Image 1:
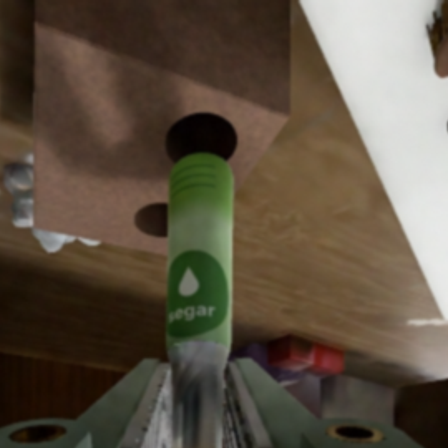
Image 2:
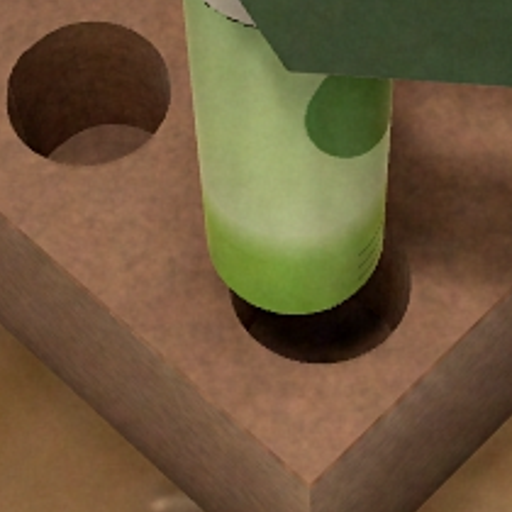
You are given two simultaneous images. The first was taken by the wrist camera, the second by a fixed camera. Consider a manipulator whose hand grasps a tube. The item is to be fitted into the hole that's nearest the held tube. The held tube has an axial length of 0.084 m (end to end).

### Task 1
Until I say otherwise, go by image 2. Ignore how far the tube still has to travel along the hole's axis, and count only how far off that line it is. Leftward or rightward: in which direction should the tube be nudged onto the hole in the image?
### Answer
Rightward
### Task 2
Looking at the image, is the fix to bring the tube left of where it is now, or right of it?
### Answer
The fix is to bring it right.
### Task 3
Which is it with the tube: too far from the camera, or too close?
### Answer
Too far from the camera, 1.1 mm.
